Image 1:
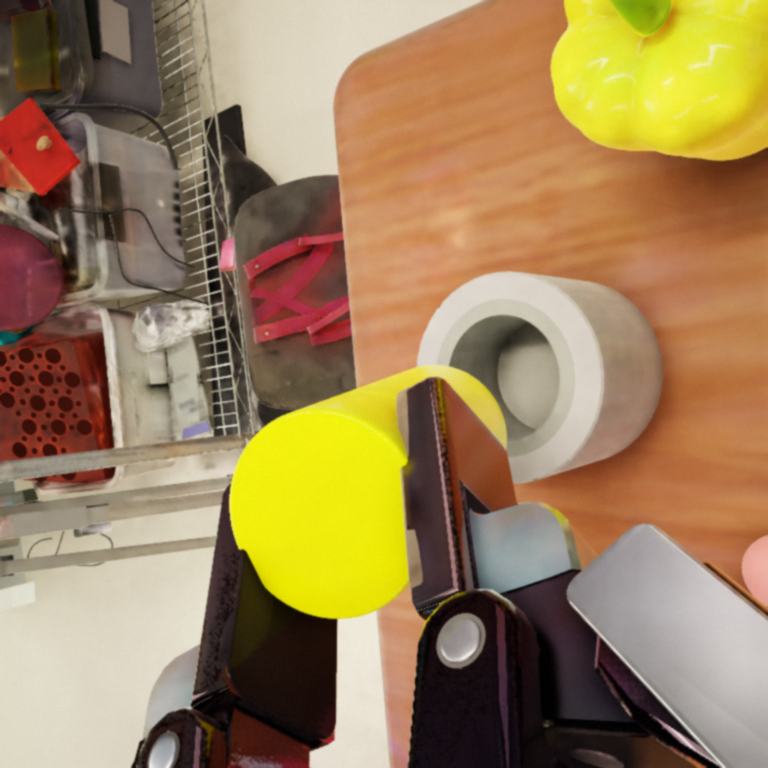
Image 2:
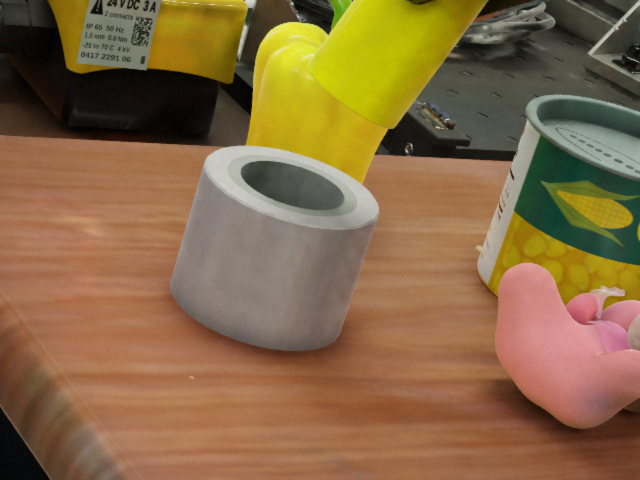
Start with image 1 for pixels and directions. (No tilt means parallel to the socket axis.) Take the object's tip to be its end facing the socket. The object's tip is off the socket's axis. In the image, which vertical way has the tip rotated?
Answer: Up

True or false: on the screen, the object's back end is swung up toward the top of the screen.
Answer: False

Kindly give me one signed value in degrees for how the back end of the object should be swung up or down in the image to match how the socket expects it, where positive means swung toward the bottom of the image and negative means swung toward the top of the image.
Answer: -7°

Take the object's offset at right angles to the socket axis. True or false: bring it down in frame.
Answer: False

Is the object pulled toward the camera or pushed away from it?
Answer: pulled

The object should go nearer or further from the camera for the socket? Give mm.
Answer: Further, 1.7 mm.

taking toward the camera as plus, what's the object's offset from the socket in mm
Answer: +1.7 mm

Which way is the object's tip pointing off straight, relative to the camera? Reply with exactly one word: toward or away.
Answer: away

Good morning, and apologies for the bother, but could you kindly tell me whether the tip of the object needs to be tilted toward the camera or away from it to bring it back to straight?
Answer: Toward
